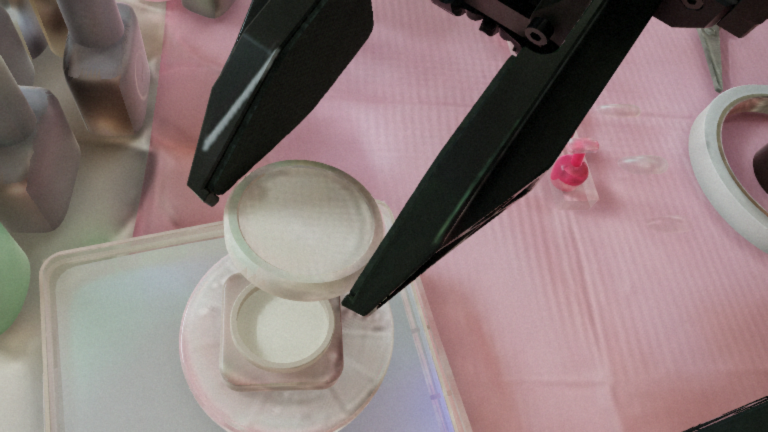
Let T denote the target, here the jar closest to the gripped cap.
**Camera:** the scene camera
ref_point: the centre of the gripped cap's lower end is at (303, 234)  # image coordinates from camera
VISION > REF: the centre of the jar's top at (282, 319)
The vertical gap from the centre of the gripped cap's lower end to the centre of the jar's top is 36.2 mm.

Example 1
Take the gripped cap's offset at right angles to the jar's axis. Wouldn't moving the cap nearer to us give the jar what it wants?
Yes

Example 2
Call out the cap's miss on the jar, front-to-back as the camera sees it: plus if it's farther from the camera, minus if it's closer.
+5 mm

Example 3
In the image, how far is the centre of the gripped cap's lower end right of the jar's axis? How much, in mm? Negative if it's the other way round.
3

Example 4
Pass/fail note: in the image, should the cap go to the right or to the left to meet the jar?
To the left

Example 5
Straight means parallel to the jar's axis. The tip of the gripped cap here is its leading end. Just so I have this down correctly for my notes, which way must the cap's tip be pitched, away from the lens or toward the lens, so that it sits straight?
Away

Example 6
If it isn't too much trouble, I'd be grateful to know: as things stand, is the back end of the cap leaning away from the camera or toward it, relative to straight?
Away
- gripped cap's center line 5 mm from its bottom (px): (306, 221)
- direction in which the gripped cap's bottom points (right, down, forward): [-0.22, 0.55, 0.80]
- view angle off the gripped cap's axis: 32.5°
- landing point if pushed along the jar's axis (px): (296, 300)
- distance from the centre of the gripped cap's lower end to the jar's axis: 6 mm
